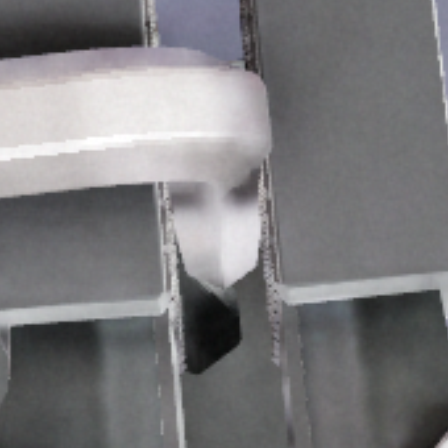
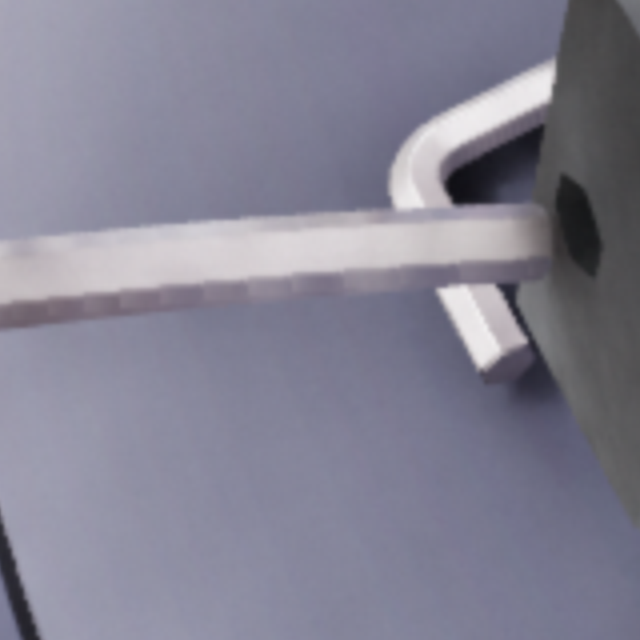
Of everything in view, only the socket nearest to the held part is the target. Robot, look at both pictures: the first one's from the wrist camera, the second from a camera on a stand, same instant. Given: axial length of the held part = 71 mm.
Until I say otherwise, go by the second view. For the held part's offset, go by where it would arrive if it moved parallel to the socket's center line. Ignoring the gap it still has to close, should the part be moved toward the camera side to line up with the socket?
Yes
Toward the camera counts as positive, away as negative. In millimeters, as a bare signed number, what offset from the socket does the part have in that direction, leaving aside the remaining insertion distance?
-5.1
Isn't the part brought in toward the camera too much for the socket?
No
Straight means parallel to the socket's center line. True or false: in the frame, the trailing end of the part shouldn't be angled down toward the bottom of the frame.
False
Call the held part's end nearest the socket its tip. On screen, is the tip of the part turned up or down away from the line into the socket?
down
